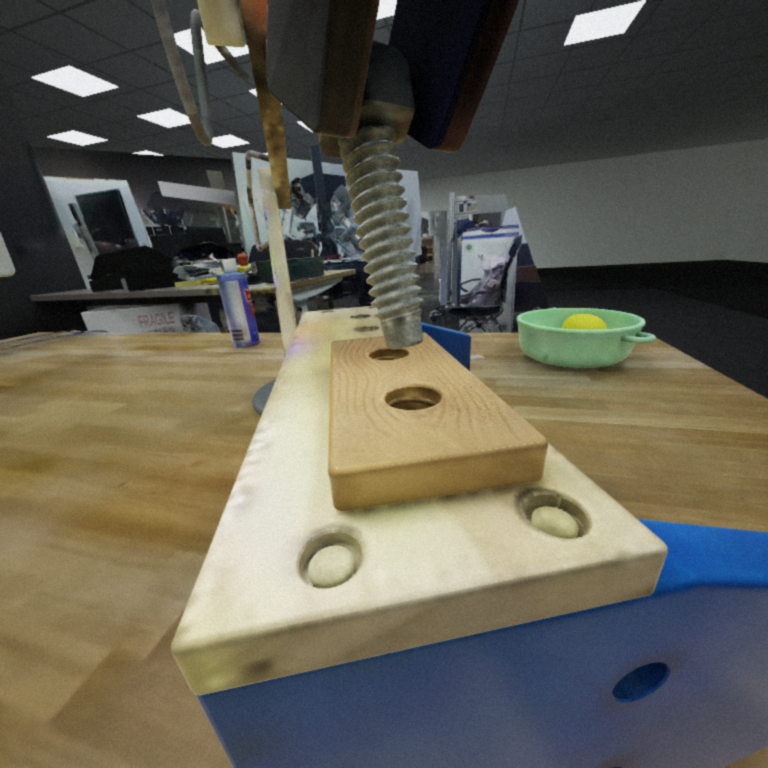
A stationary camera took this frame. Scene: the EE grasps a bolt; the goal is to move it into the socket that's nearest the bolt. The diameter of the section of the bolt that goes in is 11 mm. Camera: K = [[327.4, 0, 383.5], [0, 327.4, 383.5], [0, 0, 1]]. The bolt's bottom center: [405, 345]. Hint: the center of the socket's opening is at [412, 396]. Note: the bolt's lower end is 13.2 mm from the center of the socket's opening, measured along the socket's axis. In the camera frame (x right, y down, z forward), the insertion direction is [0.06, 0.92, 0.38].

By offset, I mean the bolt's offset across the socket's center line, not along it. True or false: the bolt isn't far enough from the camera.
True

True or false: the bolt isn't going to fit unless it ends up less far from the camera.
False

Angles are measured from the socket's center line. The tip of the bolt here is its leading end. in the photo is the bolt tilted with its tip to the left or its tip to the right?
right

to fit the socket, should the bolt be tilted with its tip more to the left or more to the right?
left

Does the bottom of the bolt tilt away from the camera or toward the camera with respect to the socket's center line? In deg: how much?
toward, 8°

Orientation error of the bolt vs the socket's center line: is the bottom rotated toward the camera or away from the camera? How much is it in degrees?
toward, 8°

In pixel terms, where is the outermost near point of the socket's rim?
[413, 409]

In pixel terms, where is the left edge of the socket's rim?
[384, 397]

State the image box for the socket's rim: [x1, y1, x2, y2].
[384, 385, 440, 409]

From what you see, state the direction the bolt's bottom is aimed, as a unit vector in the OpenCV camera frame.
[0.20, 0.95, 0.23]

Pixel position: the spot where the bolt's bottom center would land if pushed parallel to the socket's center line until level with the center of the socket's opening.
[407, 399]

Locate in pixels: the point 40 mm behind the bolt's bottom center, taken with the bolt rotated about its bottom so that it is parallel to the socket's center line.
[396, 127]

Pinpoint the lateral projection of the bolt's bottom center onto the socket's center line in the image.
[410, 344]
